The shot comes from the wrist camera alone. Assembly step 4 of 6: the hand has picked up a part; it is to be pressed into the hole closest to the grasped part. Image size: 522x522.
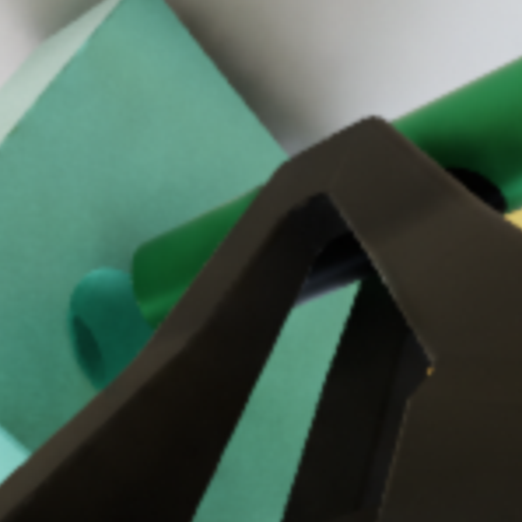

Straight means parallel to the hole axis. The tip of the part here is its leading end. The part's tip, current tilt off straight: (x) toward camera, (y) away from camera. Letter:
x
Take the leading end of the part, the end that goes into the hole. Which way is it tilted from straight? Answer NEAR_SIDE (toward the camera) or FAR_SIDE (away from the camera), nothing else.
NEAR_SIDE
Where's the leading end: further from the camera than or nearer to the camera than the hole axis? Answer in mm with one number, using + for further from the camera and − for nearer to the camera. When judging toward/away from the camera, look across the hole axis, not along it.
6
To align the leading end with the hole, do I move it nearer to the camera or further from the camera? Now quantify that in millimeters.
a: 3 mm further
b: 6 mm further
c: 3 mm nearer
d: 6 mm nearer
d
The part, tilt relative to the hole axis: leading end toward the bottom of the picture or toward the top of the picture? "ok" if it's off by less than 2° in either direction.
ok
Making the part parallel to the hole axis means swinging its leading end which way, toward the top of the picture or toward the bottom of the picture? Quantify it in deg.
1° up
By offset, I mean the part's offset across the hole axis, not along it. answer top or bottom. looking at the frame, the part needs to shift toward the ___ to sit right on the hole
bottom
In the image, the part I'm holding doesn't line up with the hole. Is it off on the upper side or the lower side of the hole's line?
upper
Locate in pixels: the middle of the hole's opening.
(124, 337)
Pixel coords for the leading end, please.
(167, 295)
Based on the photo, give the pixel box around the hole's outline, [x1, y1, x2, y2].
[67, 268, 175, 407]
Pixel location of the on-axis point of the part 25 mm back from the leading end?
(315, 229)
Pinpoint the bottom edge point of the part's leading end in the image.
(191, 349)
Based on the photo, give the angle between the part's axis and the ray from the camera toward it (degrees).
54
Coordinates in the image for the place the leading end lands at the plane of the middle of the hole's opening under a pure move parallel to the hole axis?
(145, 304)
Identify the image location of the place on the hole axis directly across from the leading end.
(146, 328)
